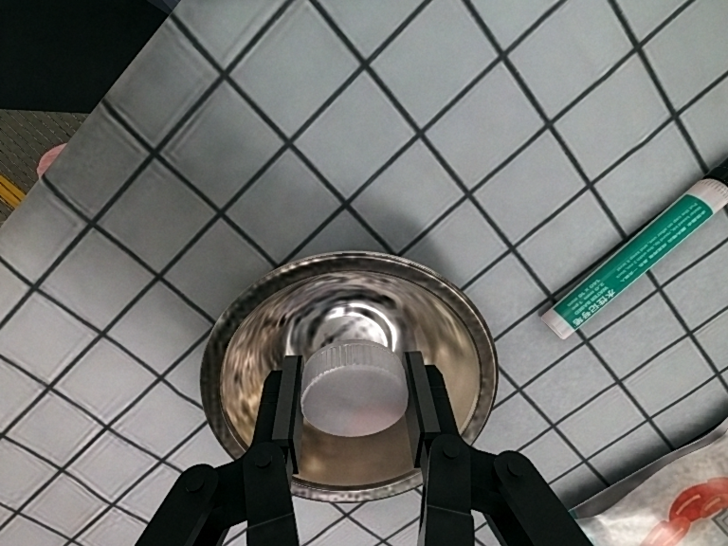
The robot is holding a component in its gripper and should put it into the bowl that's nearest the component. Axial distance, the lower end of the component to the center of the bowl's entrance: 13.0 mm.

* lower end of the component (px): (353, 375)
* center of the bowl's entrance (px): (354, 392)
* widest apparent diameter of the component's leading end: 100 px
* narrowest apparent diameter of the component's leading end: 68 px
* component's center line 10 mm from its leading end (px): (354, 395)
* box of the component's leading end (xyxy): [302, 338, 402, 407]
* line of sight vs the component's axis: 48.4°
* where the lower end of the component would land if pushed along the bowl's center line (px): (352, 358)
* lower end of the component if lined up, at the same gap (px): (355, 411)
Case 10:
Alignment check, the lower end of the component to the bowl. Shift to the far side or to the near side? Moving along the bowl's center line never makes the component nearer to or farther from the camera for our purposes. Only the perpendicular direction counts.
far side
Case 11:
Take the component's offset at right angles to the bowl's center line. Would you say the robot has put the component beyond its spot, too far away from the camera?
No
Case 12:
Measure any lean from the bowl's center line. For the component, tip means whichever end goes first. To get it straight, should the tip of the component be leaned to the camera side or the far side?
Lean it 13.5° to the far side.
